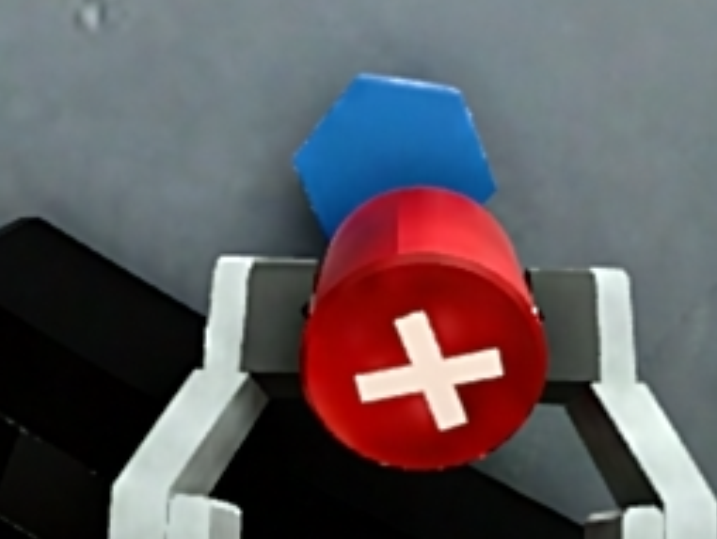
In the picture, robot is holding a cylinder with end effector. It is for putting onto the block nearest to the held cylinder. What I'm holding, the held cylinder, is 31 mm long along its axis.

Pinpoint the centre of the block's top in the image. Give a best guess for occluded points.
(395, 173)
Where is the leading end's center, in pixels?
(420, 279)
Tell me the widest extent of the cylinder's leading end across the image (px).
193 px
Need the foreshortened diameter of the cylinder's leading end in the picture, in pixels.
178 px
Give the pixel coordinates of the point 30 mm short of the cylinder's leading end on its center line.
(423, 370)
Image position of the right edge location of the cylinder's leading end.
(516, 280)
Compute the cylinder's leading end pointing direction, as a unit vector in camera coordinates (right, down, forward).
[0.02, -0.40, 0.91]
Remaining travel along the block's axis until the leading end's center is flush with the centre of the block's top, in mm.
Hard to tell when looking along the axis: probably 0 to 8 mm. A side view would settle it.
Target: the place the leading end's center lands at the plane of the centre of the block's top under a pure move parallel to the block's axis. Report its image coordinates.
(419, 274)
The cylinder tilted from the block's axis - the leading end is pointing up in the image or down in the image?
up
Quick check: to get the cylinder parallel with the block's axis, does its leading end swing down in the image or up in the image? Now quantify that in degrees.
down, 5 degrees
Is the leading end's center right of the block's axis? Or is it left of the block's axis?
right
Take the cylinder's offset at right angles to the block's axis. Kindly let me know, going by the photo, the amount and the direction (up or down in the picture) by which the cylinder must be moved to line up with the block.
Up, 16.6 mm
